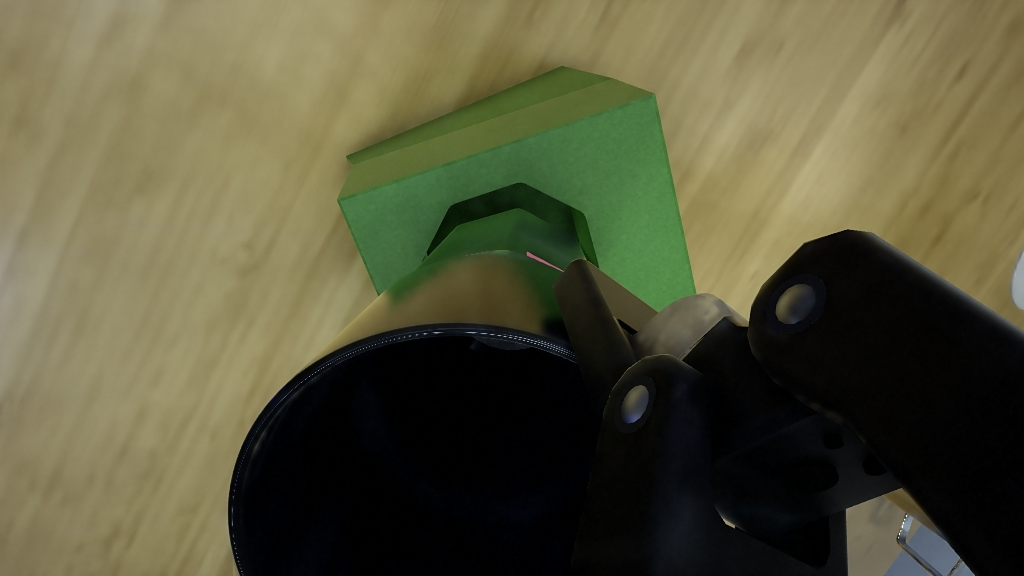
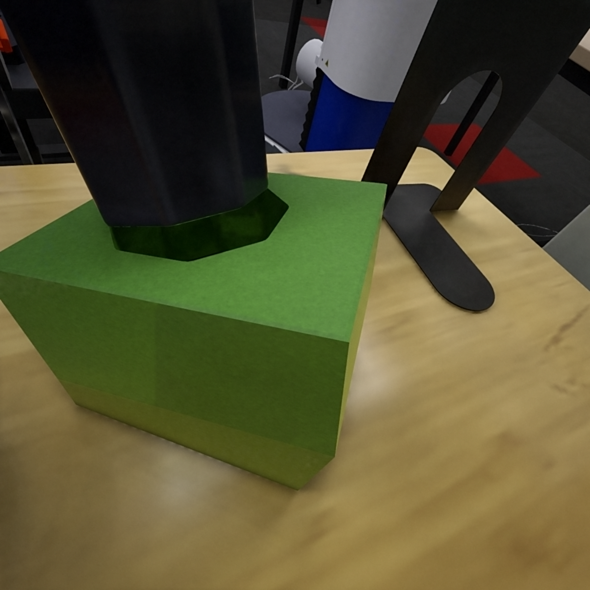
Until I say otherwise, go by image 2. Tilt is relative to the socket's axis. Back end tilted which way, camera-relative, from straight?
Away from the camera.
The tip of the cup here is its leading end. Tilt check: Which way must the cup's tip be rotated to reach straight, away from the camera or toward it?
The tip must be rotated 10° away from the camera.
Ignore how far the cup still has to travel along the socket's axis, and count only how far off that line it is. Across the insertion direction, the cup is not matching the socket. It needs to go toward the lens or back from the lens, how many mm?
Back from the lens, 2 mm.
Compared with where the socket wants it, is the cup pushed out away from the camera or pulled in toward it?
Pulled in
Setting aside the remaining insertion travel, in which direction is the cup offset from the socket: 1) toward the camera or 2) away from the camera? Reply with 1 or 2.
1
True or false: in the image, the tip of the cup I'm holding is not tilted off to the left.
True
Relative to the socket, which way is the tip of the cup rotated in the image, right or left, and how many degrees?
Right, 3 degrees
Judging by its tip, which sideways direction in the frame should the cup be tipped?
Left
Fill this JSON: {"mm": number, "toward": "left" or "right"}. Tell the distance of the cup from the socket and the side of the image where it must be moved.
{"mm": 3, "toward": "right"}
